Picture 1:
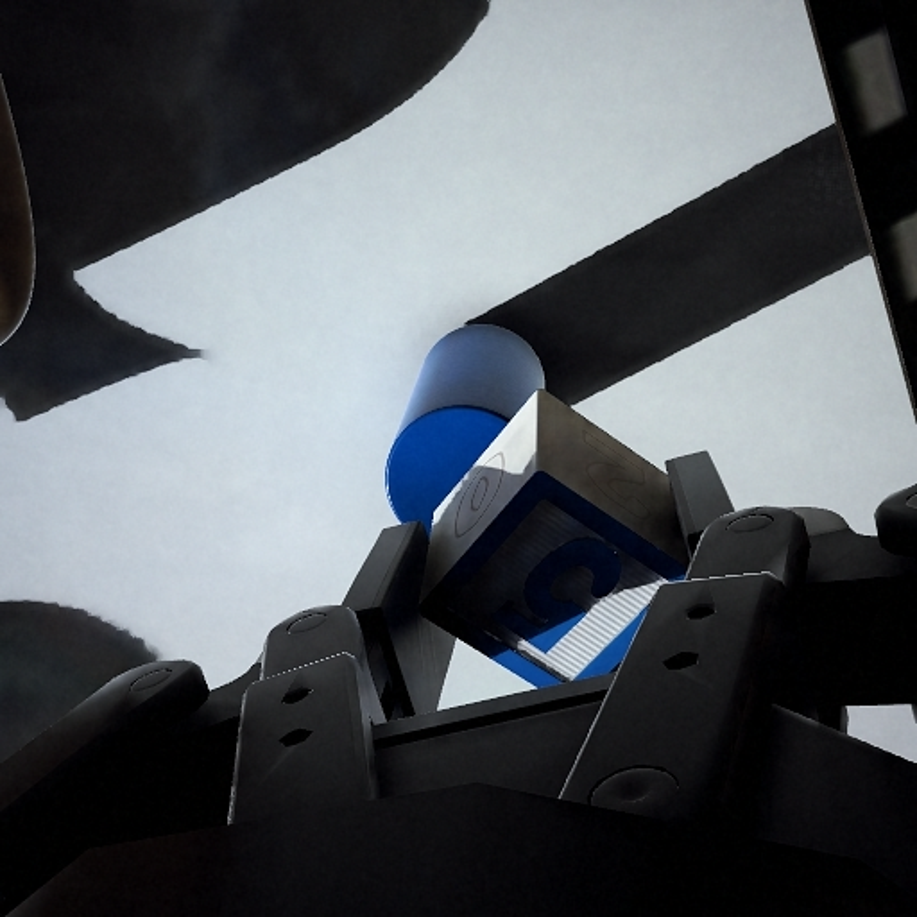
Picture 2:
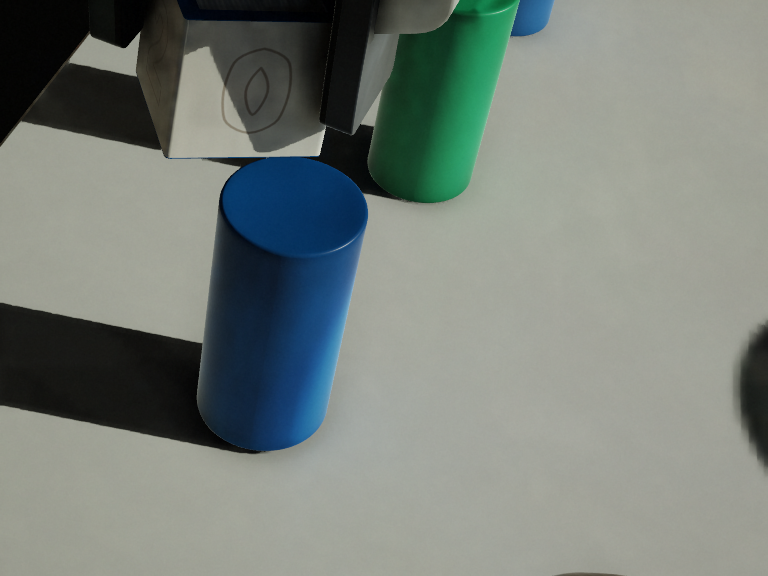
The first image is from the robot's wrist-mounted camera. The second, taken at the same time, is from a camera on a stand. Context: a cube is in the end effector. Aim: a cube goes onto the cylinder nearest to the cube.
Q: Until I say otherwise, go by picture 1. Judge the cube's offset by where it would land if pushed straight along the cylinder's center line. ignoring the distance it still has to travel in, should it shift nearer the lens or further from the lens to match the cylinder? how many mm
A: further from the lens, 4 mm

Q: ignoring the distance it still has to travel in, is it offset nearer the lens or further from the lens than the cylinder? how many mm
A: nearer the lens, 4 mm

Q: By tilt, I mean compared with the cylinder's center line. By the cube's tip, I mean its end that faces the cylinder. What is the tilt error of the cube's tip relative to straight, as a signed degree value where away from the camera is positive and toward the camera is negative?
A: -5°

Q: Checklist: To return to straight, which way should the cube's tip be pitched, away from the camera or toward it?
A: The tip should be pitched 5° away from the camera.

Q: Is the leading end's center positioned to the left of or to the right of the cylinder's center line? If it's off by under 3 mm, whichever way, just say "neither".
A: Right

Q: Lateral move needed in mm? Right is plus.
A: -16 mm

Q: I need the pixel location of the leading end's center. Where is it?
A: [554, 498]

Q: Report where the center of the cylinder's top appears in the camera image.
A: [464, 483]

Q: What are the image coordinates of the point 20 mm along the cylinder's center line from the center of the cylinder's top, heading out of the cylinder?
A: [456, 528]

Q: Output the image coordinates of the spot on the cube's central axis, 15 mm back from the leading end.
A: [556, 544]

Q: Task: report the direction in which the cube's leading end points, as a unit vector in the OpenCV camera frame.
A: [0.06, -0.44, 0.90]

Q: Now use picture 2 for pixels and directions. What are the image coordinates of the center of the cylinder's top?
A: [294, 203]

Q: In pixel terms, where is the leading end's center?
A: [226, 112]

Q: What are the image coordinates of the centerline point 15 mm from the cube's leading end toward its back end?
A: [236, 45]

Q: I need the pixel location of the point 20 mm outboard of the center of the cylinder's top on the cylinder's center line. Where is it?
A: [306, 124]

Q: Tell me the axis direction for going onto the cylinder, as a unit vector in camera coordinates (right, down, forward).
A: [-0.15, 0.70, 0.70]

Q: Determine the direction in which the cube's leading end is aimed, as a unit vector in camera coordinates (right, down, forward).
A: [-0.20, 0.75, 0.63]

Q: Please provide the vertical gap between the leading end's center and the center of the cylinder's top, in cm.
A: 1.5

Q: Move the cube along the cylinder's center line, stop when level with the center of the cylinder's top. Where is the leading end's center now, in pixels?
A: [220, 171]

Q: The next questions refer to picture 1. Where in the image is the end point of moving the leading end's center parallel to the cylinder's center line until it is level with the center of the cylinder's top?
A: [553, 466]

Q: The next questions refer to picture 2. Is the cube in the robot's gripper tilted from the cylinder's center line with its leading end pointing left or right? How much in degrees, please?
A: 3 degrees left

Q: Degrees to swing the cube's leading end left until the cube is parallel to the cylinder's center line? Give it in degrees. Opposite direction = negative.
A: -3
